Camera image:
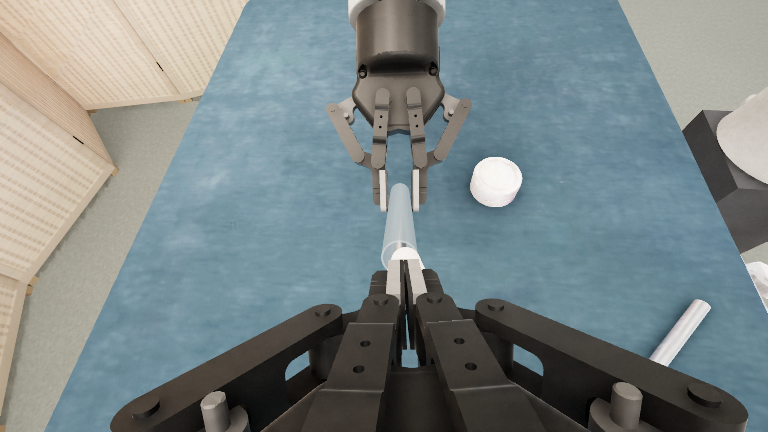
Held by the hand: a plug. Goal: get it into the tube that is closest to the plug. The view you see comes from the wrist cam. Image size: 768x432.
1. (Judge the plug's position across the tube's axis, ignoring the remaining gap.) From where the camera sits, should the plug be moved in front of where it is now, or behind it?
behind
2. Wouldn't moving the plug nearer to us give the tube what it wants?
No
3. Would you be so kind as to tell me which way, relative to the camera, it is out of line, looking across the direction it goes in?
Toward the camera
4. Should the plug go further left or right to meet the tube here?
left
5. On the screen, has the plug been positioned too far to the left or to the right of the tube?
It has been positioned too far to the right.
